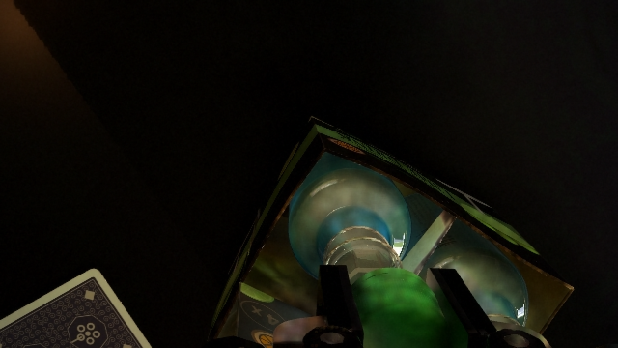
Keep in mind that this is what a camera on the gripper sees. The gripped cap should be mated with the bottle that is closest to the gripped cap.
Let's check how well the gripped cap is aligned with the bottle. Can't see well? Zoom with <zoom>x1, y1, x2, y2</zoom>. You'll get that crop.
<zoom>300, 188, 460, 348</zoom>
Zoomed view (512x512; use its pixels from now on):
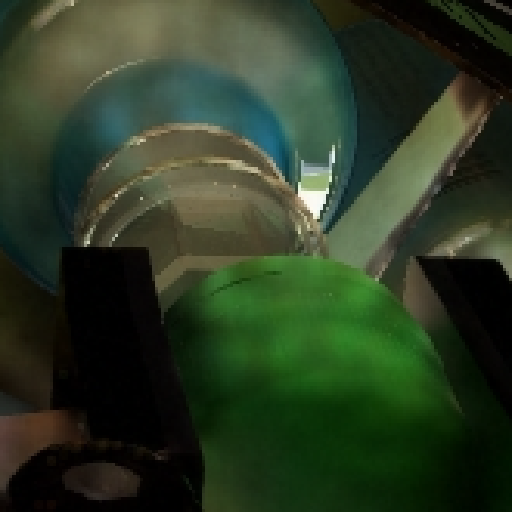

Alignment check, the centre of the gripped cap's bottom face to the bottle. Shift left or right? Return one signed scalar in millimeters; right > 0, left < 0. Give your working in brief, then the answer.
Leading end at (281, 388), bottle at (220, 358)
Gap along the axis ≈ 9.7 mm
Pushed straight on, it lands at (265, 341)
Its miss has a component of 47.9 px right
Scale that way ≈ 11.3 px/mm
Offset = 47.9 / 11.3 = 4.2 mm
Final answer: -4.2

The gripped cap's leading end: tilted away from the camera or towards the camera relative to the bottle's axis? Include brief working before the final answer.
If it were straight, the gripped cap would be seen about 26° from end-on
It's seen about 31° from end-on
Its rear end leans 31 - 26 = 5° away from the camera, so its leading end points towards the camera
Final answer: Towards
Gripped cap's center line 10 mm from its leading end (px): (302, 451)
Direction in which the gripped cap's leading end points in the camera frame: [-0.04, -0.29, 0.96]
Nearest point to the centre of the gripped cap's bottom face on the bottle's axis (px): (233, 405)
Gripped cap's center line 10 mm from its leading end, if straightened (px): (299, 442)
